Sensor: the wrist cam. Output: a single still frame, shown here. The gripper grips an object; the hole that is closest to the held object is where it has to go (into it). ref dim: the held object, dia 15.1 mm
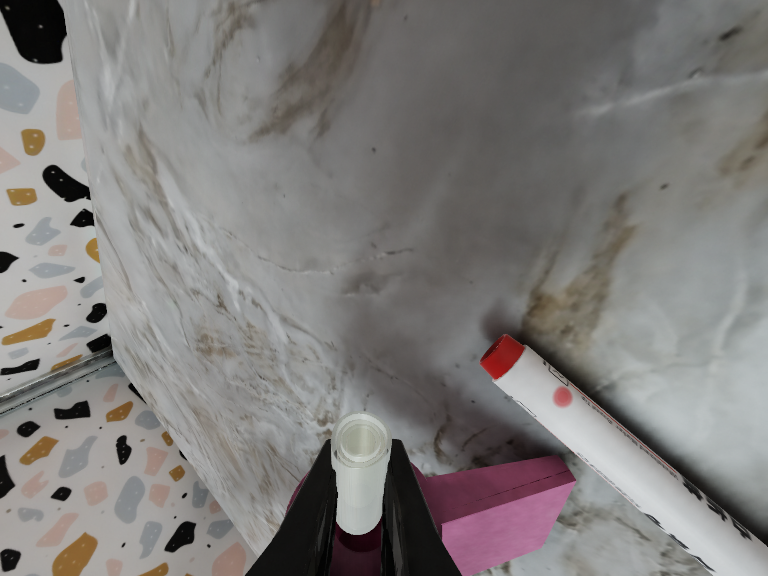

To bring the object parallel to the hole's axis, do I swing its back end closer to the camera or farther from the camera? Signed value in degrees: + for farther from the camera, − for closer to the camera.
6
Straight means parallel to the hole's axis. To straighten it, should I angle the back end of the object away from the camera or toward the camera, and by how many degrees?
Away from the camera, 6 degrees
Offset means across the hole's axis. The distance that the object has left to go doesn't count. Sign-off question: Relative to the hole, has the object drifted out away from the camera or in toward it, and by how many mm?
Out away from the camera, 2 mm
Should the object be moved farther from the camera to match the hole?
No
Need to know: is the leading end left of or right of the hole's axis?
left
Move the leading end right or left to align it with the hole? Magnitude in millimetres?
2 mm right
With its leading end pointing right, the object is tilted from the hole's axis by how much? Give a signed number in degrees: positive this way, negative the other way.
-1
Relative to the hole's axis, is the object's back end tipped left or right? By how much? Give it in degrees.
1° right
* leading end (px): [358, 505]
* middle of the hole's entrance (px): [363, 515]
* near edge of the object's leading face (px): [358, 535]
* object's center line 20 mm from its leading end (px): [359, 471]
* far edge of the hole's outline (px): [363, 484]
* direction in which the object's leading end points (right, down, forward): [-0.06, 0.83, 0.55]
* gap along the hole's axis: 2 mm
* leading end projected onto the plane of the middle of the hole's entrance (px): [358, 509]
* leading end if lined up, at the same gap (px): [363, 511]
